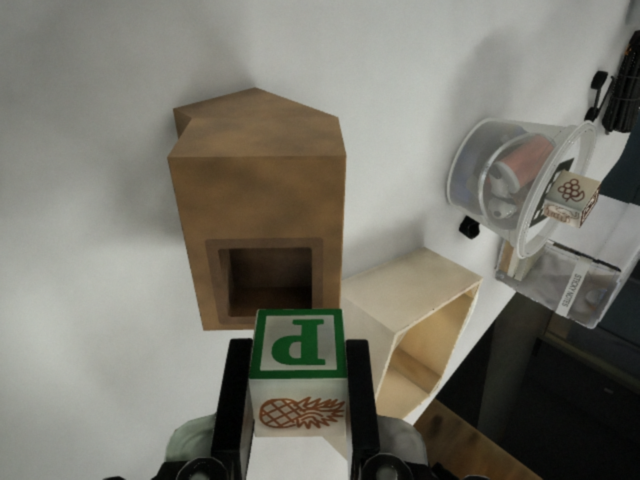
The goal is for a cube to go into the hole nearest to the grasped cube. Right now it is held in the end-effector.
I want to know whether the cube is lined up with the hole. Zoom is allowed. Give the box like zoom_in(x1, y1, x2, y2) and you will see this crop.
zoom_in(180, 210, 440, 470)
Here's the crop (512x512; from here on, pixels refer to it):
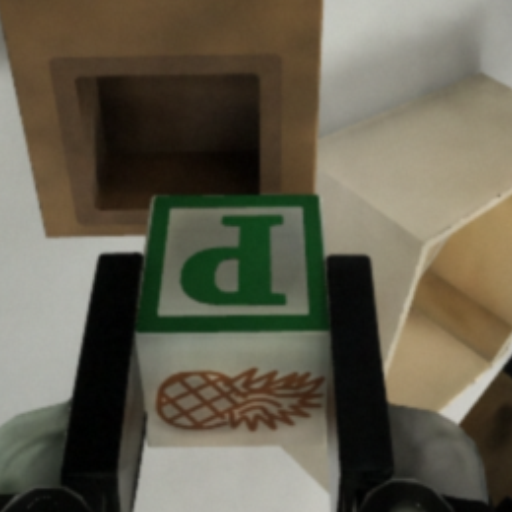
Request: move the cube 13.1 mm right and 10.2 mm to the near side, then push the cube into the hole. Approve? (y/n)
No. That move goes the wrong way. Shift the cube 13.1 mm left and 10.2 mm to the near side. Then guide it straight in.
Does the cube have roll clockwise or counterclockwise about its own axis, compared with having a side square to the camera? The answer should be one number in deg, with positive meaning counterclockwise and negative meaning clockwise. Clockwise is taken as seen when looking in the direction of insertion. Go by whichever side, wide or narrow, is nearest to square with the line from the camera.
2
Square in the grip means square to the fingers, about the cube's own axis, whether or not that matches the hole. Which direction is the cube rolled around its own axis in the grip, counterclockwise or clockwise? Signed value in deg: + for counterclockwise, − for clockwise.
0
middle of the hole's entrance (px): [173, 145]
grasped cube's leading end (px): [238, 251]
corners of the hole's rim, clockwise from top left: [74, 76], [259, 73], [260, 207], [95, 210]
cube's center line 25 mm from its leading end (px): [235, 370]
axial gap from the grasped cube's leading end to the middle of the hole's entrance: 16.8 mm
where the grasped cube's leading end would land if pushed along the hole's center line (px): [238, 187]
